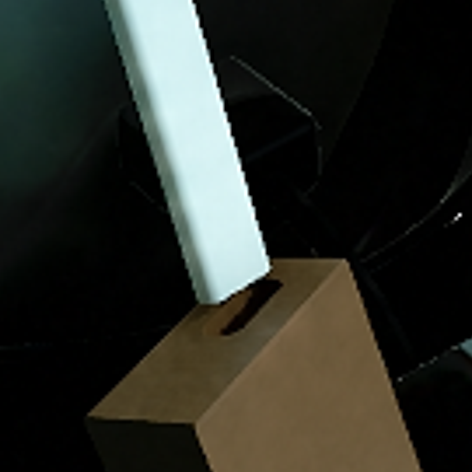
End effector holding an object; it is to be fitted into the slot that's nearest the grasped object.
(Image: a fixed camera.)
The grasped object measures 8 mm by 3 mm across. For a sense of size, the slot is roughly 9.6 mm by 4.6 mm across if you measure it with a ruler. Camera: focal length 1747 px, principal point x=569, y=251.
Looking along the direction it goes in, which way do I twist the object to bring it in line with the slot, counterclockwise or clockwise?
Twist it 11° counterclockwise.
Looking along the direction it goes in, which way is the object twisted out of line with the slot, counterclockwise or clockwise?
It's twisted 11° clockwise out of line.
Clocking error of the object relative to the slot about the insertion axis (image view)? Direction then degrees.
CW 11 deg
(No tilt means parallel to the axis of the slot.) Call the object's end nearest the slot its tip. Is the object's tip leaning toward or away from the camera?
It's leaning toward the camera.
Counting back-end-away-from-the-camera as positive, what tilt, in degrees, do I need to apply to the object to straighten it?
-6 degrees
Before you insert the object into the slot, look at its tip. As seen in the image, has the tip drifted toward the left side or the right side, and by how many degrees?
The left side, 4 degrees
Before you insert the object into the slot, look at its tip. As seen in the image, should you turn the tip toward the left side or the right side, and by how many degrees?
The right side, 4 degrees
